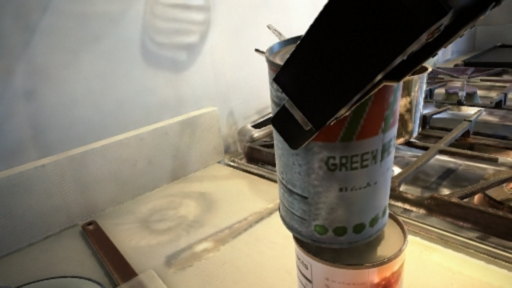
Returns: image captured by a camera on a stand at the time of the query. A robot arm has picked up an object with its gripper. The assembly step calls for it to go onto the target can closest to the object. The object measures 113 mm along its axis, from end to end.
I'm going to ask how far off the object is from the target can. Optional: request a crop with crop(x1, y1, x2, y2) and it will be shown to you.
crop(220, 28, 480, 288)
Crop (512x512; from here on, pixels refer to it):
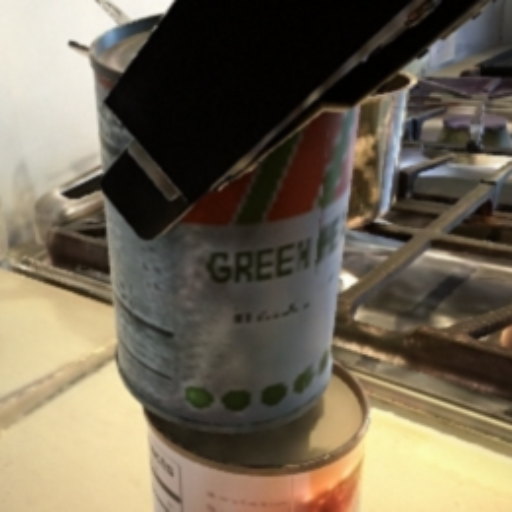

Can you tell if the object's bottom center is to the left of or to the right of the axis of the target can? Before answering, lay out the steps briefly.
Bottom at (220, 353), target can at (251, 393)
Gap along the axis ≈ 8.1 mm
Pushed straight on, it lands at (220, 373)
Its miss has a component of 30.0 px left
Scale that way ≈ 2.92 px/mm
Offset = 30.0 / 2.92 = 10.3 mm
Final answer: Left

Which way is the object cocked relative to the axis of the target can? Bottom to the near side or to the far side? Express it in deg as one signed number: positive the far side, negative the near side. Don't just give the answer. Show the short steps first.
If it were straight, the object would be seen about 58° from end-on
It's seen about 49° from end-on
Its top leans 58 - 49 = 9° to the near side, so its bottom points to the far side
Final answer: 9

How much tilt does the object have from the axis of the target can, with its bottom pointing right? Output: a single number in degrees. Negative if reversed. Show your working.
Bottom at (220, 353)
50 mm back along its center line: (221, 234)
If it were straight, that would be at (215, 223)
The difference has a component of 6.0 px right
At about 3.13 px/mm, that's 6.0 / 3.13 = 1.9 mm
Its top leans asin(1.9 / 50) = 2° that way, so its bottom points left
Final answer: -2

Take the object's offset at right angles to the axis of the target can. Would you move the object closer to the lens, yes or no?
Yes

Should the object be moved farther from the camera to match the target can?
No
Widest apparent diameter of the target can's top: 229 px
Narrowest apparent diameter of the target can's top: 130 px
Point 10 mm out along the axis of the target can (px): (250, 368)
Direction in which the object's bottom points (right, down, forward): [0.10, 0.86, 0.50]
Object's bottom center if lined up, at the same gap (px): (250, 373)
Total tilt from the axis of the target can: 10°
